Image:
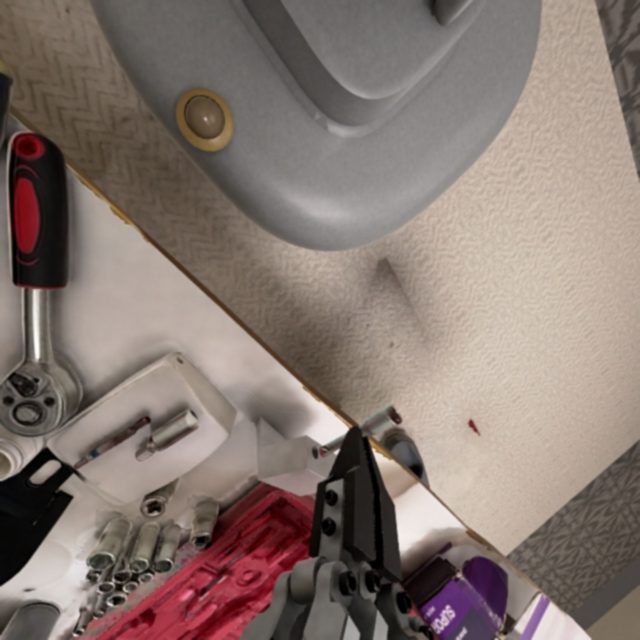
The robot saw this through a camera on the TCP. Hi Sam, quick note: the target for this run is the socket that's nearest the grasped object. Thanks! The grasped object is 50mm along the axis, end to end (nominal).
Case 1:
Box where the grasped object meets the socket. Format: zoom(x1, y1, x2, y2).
zoom(280, 410, 380, 510)
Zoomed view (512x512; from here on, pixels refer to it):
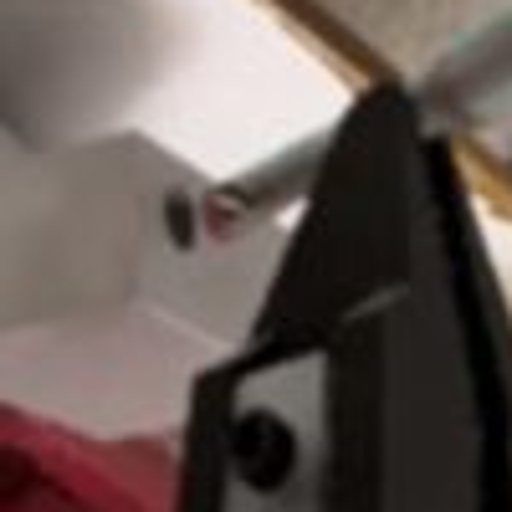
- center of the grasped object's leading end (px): x=211, y=219
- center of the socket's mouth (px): x=180, y=216
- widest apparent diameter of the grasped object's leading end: 56 px
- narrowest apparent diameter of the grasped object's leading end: 25 px
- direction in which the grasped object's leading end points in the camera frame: [-0.79, 0.54, 0.28]
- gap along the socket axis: 5.5 mm
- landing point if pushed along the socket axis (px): x=168, y=230
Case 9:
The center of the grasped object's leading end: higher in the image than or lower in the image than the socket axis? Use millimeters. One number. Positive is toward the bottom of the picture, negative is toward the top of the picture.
1.0
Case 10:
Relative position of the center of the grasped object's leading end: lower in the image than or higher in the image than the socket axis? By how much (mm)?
lower, 1.0 mm
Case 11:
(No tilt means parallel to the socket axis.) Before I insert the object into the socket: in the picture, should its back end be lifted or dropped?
Dropped
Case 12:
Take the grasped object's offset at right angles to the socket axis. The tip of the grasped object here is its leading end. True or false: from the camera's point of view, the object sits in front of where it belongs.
True
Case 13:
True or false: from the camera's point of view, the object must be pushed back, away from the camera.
True
